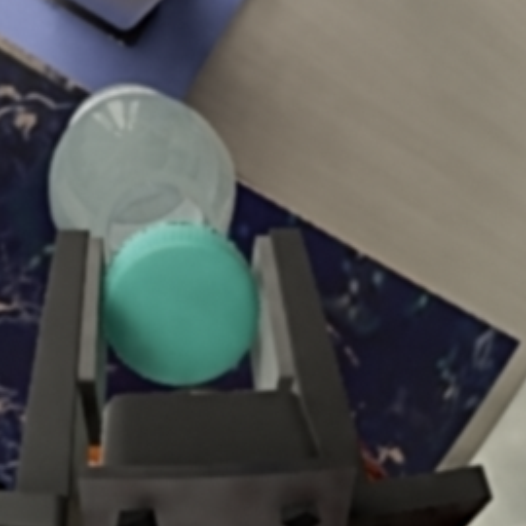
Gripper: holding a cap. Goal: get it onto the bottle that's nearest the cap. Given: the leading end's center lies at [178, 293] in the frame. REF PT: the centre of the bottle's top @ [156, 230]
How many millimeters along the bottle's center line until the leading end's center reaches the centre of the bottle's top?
Hard to tell when looking along the axis: roughly 24 to 43 mm. A side view would settle it.

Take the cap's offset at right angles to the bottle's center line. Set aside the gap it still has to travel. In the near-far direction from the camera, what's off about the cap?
It's too far from the camera.

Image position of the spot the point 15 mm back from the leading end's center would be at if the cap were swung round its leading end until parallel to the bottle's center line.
[186, 316]

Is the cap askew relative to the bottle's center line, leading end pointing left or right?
Right

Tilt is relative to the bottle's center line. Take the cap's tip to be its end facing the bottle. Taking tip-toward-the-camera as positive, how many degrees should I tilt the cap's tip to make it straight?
5 degrees

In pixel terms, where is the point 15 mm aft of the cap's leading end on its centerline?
[181, 312]

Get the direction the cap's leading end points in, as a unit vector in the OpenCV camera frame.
[-0.09, 0.01, 1.00]

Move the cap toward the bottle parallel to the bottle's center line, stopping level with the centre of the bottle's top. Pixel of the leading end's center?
[166, 258]
